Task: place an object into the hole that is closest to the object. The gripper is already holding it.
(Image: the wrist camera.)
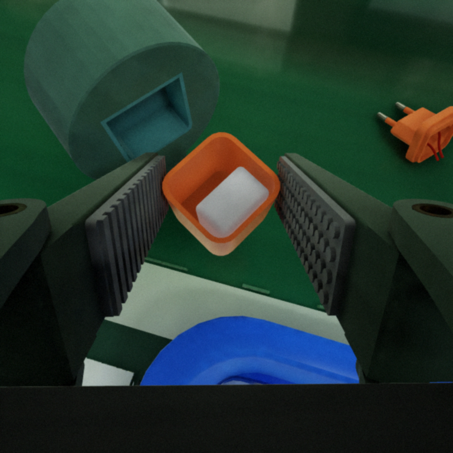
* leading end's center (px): (192, 172)
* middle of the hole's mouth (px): (153, 125)
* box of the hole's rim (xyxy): [105, 77, 190, 164]
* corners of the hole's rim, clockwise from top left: (105, 122), (179, 77), (190, 127), (133, 164)
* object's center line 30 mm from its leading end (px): (246, 223)
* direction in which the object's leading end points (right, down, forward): [-0.71, -0.69, 0.15]
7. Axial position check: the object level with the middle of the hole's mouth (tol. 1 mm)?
no
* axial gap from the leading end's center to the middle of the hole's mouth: 30.5 mm
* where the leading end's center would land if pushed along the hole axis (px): (151, 121)
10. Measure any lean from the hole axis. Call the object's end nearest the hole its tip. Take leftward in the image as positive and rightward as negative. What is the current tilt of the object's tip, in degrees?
7°
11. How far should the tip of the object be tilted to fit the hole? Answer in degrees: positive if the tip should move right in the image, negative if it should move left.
+7°
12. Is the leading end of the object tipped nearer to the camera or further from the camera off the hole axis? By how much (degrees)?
nearer, 5°
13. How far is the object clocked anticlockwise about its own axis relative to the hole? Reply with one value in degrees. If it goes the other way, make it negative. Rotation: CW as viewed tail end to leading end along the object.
0
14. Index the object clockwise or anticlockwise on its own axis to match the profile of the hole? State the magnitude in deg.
0°
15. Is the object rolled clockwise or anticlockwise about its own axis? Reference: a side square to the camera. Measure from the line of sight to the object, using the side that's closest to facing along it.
clockwise
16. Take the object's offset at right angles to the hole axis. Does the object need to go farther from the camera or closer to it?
Farther from the camera, by 3.3 mm.
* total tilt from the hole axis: 9°
